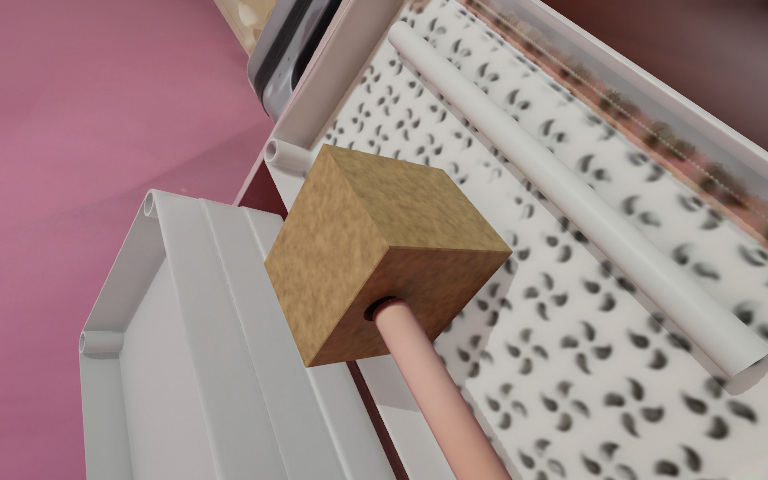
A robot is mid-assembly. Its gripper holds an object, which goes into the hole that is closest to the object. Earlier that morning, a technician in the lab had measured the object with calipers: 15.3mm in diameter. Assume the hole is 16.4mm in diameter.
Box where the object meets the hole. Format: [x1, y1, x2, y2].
[340, 270, 500, 430]
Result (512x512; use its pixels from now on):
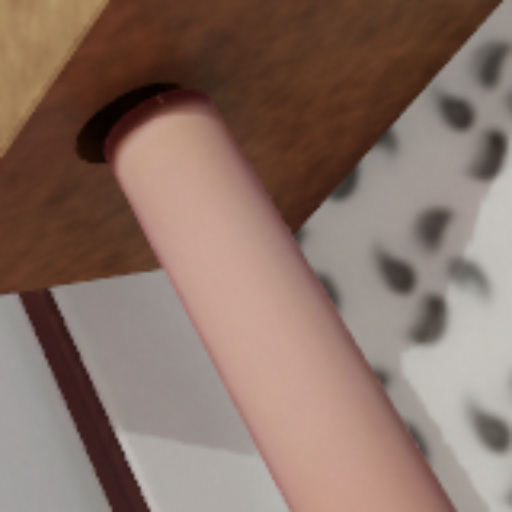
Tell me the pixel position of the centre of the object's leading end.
(159, 129)
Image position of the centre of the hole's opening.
(132, 123)
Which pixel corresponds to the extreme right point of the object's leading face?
(211, 99)
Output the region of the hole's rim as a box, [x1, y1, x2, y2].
[75, 82, 189, 163]
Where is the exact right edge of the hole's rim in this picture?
(188, 91)
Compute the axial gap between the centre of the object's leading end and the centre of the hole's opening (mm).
2.6 mm
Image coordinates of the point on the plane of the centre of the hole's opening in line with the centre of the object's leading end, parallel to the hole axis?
(150, 113)
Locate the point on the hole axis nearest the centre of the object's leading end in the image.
(141, 139)
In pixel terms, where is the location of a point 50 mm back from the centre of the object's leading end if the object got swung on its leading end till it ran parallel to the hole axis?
(367, 492)
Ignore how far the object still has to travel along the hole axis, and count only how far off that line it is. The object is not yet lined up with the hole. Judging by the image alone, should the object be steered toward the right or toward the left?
Toward the left
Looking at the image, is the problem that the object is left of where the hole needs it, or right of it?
It's right of it.
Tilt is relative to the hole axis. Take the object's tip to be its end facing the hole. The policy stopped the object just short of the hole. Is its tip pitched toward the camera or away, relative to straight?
Its tip is pitched away from the camera.
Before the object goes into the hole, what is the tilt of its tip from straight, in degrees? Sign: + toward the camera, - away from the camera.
-4°
